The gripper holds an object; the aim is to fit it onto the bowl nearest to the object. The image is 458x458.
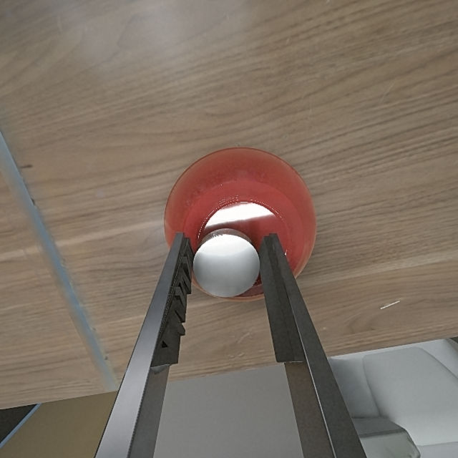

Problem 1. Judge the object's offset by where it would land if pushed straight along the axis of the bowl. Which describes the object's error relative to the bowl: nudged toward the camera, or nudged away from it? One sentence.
It's nudged away from the camera.
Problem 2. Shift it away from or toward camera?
Toward
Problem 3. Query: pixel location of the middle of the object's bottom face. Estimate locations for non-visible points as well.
(226, 258)
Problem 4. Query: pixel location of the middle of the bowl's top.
(243, 244)
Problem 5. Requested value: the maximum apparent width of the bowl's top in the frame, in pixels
86
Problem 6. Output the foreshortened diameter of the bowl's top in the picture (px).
82
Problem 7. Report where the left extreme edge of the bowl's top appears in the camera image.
(200, 247)
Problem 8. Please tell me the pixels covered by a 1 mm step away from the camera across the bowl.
1.4
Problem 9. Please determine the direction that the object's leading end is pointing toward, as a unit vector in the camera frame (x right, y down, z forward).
[-0.05, -0.20, 0.98]
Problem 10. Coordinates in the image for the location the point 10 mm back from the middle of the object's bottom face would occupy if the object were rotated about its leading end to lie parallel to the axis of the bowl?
(225, 265)
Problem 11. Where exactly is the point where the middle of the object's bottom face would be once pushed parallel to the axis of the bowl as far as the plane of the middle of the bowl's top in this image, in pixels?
(226, 251)
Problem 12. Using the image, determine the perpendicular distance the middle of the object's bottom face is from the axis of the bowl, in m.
0.013
